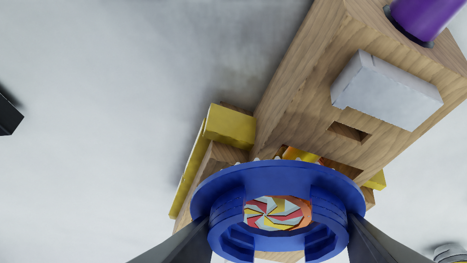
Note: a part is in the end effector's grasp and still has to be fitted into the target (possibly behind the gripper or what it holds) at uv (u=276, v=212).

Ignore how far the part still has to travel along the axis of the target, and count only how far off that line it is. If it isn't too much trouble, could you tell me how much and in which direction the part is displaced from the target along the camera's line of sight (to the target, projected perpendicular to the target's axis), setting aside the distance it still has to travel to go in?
26.9 mm toward the camera
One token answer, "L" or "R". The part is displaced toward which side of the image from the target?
R
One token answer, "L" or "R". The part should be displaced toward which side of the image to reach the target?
L
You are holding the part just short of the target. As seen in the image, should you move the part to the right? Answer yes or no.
No
